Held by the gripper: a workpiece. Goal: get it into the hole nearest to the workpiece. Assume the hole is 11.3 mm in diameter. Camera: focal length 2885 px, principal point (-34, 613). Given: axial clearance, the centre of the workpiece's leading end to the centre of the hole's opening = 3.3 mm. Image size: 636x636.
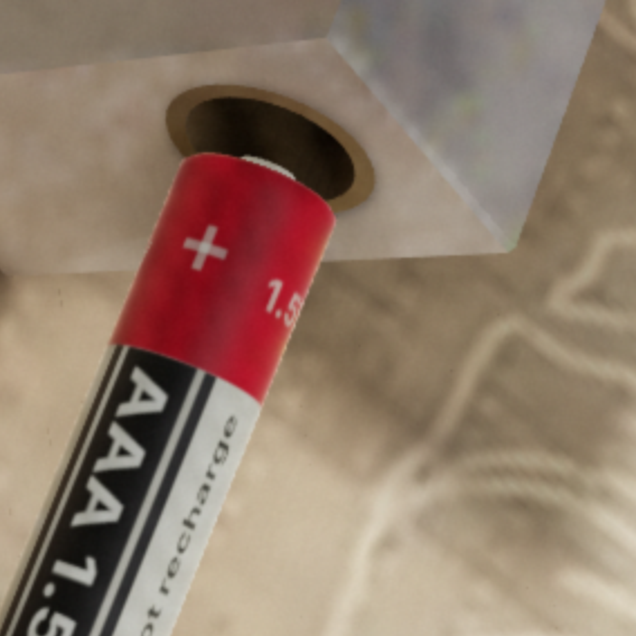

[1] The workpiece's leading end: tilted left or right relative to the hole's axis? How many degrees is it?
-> 0 degrees
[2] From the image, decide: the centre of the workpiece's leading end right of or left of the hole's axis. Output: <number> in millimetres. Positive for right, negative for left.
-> 0.3
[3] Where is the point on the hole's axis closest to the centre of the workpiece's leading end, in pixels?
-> (251, 194)
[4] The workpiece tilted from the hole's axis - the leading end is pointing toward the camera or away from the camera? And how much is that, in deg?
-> 14 degrees toward
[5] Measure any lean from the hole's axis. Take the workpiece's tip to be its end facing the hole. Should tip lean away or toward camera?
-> away
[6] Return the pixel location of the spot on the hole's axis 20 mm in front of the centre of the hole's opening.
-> (160, 420)
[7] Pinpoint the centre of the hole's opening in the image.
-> (269, 150)
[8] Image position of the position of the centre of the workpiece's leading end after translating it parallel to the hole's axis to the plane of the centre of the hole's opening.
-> (285, 124)
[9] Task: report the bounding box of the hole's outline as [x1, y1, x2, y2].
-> [185, 97, 354, 202]
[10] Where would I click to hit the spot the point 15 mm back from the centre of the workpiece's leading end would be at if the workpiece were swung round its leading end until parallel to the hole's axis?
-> (184, 375)
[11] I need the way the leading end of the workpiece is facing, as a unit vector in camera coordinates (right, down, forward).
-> [0.38, -0.92, 0.08]
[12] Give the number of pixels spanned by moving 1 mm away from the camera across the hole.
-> 7.8
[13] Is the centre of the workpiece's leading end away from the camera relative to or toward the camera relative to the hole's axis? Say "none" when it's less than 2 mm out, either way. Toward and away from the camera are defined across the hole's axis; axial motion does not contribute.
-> Toward
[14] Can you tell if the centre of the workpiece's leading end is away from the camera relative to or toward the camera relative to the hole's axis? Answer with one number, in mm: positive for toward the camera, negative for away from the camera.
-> 3.8
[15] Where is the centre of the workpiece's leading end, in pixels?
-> (267, 169)
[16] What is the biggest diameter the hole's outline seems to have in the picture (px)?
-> 178
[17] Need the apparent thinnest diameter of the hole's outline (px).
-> 88
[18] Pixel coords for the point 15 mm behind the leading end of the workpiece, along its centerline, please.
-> (177, 391)
